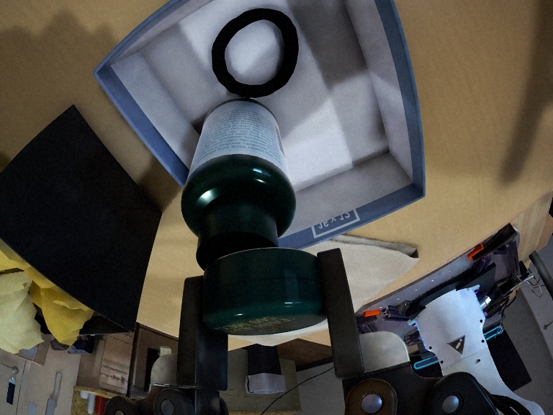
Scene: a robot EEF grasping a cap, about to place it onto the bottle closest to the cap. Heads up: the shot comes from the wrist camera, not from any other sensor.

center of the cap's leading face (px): (263, 273)
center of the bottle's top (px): (238, 259)
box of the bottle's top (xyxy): [195, 231, 279, 281]
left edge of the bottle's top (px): (196, 260)
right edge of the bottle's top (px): (280, 258)
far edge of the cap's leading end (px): (261, 291)
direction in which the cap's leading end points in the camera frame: [-0.11, -0.81, 0.58]
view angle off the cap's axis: 69°
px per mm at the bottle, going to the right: 2.7
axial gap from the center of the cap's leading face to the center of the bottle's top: 9.2 mm
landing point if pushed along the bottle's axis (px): (261, 252)
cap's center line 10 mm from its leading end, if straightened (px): (265, 300)
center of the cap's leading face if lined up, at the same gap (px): (238, 281)
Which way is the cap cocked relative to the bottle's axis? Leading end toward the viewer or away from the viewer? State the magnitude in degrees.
toward, 11°
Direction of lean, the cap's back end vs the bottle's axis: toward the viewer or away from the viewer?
away
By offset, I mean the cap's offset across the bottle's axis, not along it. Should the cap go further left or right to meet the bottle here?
left
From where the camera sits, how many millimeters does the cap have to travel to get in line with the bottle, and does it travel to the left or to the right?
8.6 mm, to the left
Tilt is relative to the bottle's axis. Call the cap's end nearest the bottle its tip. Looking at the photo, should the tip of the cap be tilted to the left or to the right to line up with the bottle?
To the right.
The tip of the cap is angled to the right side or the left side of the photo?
It is angled to the left side.
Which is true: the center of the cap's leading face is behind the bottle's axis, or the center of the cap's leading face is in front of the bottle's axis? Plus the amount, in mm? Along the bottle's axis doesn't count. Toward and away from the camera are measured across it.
in front, 4.2 mm
